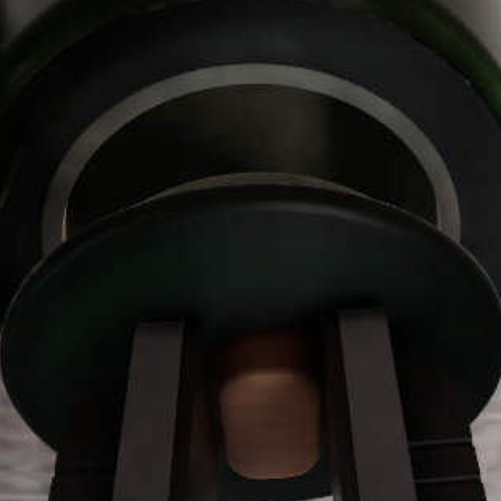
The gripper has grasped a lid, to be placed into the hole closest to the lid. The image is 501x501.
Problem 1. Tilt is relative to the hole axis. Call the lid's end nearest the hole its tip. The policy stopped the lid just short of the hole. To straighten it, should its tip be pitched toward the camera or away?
Its tip should be pitched away from the camera.
